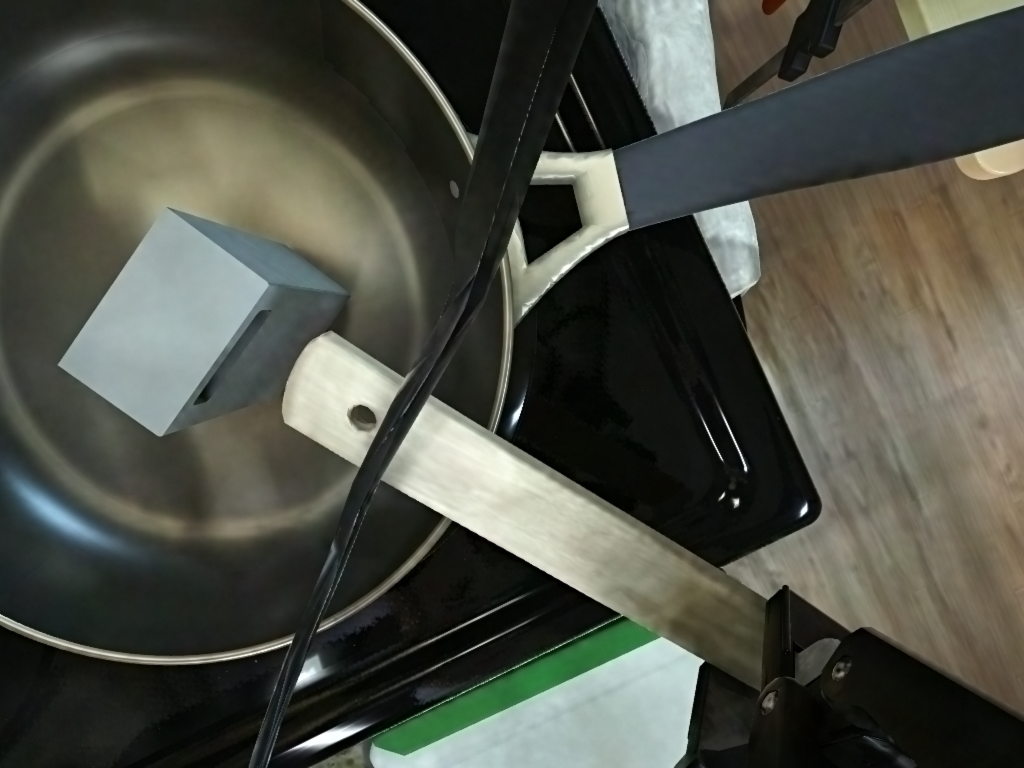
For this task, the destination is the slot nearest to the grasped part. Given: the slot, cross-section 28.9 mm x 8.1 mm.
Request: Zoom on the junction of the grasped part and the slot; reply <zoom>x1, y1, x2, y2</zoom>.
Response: <zoom>140, 160, 640, 660</zoom>
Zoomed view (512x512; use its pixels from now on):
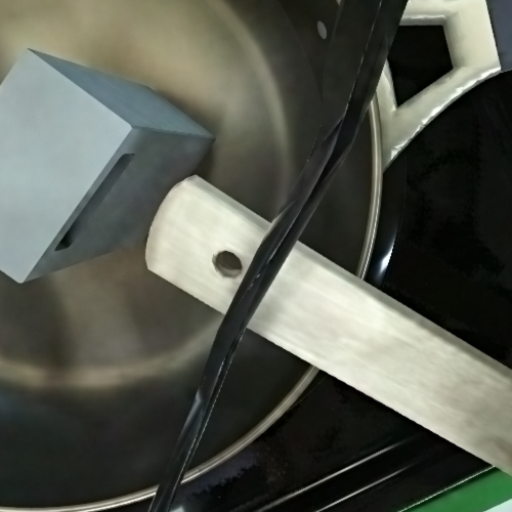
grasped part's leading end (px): (158, 214)
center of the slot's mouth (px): (94, 202)
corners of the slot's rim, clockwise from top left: (122, 153), (136, 153), (69, 247), (52, 252)
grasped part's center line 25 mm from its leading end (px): (247, 267)
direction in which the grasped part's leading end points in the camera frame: [-0.86, -0.51, -0.01]
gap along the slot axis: 13.4 mm
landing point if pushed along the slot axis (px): (112, 181)
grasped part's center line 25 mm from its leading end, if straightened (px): (242, 276)
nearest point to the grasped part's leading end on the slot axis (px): (141, 235)
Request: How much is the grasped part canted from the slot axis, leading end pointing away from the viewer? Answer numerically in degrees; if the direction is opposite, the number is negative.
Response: 5
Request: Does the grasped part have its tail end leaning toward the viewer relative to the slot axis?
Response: yes
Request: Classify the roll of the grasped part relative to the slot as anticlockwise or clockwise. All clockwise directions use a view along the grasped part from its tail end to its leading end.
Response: anticlockwise
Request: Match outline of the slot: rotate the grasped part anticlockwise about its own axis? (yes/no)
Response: no
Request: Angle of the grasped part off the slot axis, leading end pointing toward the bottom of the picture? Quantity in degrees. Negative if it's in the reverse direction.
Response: 5
